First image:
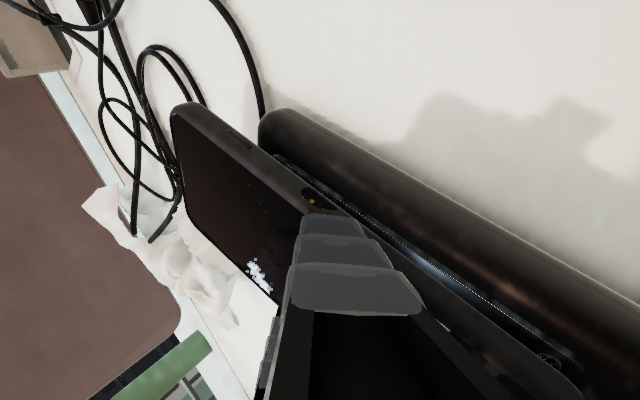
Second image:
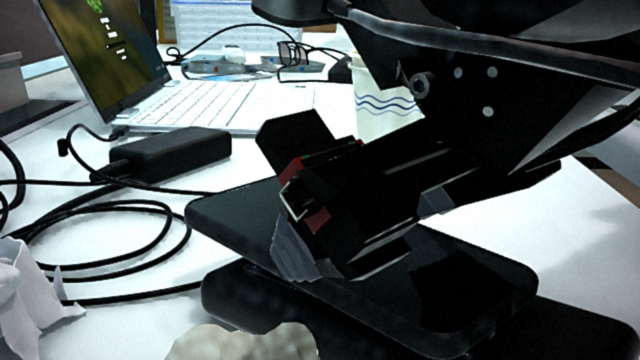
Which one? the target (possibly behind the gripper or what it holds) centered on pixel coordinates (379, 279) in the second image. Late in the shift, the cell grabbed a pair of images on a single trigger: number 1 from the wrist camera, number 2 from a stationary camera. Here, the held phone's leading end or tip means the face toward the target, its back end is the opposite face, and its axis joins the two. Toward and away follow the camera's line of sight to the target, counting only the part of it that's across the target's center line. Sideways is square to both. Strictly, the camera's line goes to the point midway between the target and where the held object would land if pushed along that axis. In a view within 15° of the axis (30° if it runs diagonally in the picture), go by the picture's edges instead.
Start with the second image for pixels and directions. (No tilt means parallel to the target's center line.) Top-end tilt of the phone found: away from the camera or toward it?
The top end is tilted 3° toward the camera.
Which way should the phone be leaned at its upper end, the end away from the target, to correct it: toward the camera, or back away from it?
Back away from it
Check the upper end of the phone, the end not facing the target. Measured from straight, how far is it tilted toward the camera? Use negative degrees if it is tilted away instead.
3°
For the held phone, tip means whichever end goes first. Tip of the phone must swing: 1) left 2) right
2
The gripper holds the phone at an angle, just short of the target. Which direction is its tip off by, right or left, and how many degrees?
Left, 2 degrees
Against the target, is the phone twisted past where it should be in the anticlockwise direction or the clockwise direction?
clockwise
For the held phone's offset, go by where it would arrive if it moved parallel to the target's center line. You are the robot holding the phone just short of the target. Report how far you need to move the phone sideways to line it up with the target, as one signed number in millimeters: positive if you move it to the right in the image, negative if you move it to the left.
+17.1 mm
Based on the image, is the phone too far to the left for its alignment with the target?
Yes
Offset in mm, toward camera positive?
-9.5 mm
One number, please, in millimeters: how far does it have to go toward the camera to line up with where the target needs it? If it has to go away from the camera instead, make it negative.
+9.5 mm
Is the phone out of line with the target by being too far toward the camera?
No
